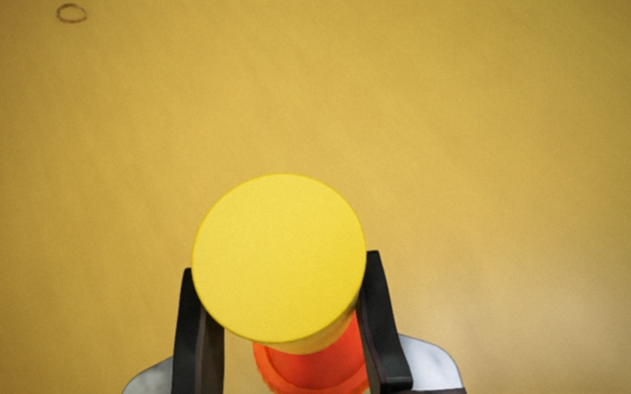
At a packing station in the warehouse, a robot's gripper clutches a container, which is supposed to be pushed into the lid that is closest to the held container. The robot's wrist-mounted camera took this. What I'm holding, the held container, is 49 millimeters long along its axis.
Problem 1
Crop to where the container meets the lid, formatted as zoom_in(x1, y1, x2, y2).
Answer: zoom_in(150, 110, 430, 390)
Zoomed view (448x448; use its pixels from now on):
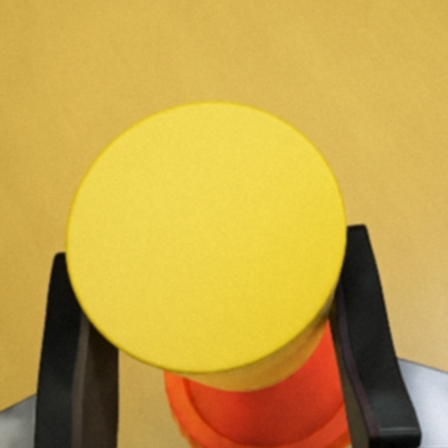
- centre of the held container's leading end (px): [241, 302]
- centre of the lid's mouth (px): [267, 358]
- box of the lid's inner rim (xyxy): [183, 280, 354, 445]
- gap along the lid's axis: 32 mm
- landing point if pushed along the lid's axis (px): [261, 362]
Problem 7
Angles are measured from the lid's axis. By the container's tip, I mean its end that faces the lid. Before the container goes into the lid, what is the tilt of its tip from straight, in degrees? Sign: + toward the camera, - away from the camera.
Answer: -12.3°
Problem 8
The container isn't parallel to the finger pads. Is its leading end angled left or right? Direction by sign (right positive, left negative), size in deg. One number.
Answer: 2.8
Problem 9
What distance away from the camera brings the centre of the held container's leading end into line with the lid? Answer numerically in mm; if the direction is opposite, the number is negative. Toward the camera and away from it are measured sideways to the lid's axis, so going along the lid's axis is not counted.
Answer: 0
